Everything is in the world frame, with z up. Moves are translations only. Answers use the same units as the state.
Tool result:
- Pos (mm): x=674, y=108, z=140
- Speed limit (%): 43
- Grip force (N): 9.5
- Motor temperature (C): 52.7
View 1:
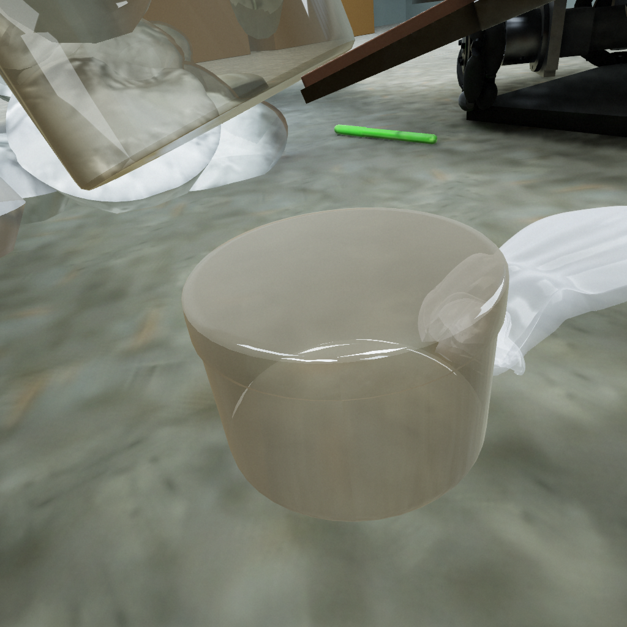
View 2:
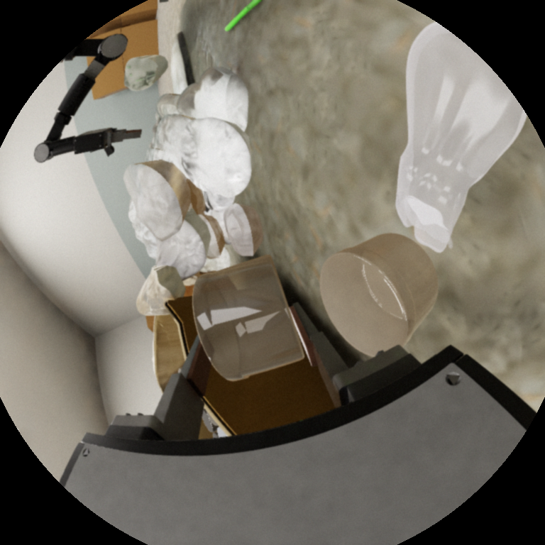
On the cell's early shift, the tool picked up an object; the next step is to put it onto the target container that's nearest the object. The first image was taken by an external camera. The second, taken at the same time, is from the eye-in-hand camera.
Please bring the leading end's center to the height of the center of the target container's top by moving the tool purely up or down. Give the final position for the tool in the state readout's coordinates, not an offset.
x=674, y=108, z=101
